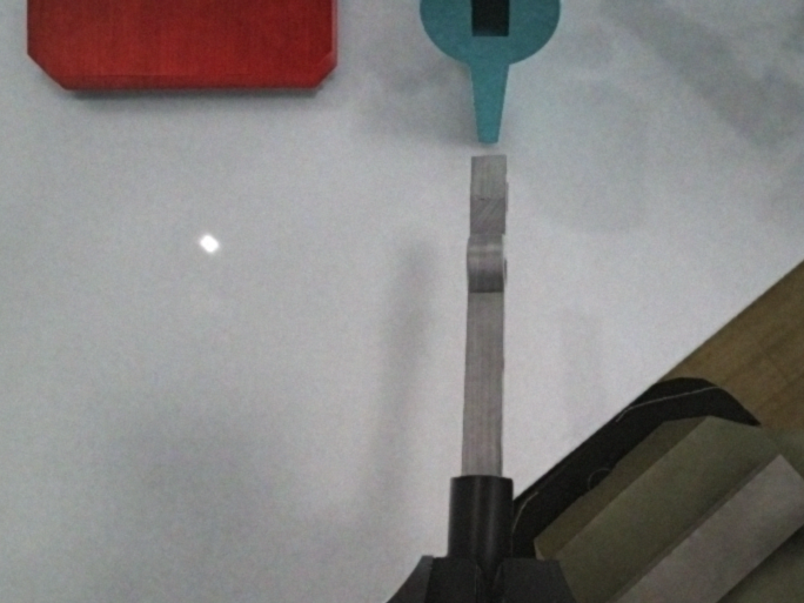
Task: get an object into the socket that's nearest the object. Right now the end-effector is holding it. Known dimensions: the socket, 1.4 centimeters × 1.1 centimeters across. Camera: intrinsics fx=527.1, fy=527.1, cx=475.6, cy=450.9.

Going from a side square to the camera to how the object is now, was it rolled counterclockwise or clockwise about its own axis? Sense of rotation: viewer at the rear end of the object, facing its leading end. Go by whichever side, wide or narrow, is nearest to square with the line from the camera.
counterclockwise
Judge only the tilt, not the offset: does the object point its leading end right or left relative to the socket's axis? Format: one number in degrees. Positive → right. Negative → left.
+1
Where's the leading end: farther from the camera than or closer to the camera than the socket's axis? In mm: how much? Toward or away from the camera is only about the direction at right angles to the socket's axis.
farther, 5.7 mm
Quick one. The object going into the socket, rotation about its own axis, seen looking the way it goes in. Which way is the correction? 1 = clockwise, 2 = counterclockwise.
1
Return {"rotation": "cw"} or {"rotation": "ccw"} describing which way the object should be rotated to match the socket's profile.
{"rotation": "cw"}
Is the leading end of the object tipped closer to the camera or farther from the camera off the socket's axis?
farther
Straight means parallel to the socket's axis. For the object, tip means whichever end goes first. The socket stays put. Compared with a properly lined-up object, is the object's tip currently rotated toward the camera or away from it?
The tip is rotated 13° away from the camera.
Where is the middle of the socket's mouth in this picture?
(490, 17)
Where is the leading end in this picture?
(490, 171)
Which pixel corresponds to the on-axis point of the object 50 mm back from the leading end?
(486, 326)
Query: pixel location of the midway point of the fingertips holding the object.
(485, 596)
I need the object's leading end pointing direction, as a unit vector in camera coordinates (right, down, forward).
[0.03, -0.98, 0.21]
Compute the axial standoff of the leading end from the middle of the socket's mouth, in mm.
40.9 mm
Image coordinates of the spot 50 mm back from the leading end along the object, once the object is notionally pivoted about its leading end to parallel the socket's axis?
(488, 338)
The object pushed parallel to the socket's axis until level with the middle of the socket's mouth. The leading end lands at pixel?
(493, 32)
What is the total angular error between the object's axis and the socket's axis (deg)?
13°
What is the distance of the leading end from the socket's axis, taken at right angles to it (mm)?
5.8 mm
